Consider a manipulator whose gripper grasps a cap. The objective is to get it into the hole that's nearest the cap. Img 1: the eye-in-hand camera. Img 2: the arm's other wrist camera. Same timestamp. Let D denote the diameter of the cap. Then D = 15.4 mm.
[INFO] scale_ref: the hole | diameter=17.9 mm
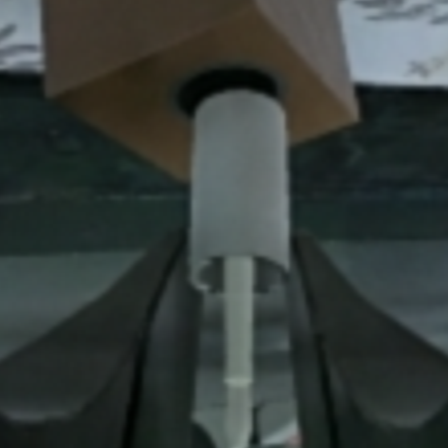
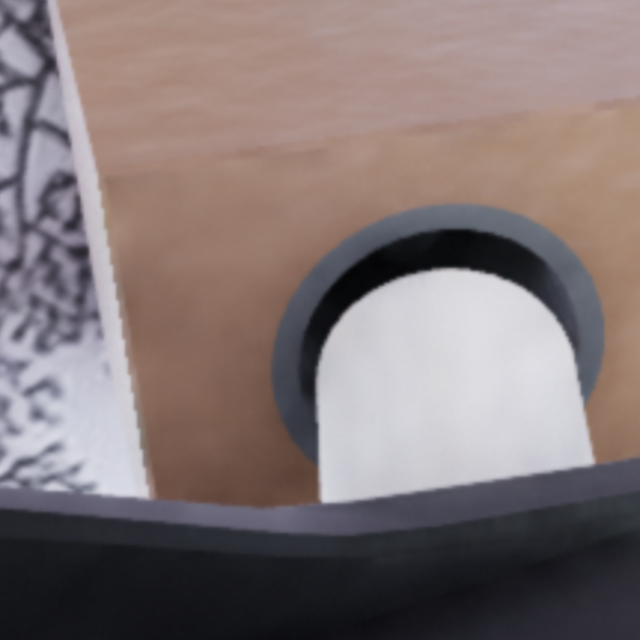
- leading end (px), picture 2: [445, 372]
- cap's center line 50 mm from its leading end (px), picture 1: [238, 398]
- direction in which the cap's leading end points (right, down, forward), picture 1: [-0.01, -0.90, 0.44]
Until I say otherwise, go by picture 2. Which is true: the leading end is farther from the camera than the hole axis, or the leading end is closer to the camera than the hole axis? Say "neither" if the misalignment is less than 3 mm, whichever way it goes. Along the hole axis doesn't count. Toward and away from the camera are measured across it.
neither
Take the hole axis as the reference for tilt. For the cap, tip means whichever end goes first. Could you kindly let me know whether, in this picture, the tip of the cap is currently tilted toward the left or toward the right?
The tip is tilted toward the right.
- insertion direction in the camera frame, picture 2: [-0.29, -0.57, 0.77]
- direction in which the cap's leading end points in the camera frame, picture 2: [-0.13, -0.64, 0.76]
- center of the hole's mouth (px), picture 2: [441, 358]
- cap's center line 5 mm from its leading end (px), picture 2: [451, 421]
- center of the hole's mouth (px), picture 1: [227, 96]
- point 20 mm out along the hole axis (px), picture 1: [241, 200]
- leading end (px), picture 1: [240, 116]
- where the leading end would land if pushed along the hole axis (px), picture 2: [426, 329]
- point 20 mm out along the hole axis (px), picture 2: [521, 537]
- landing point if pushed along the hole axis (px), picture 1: [236, 89]
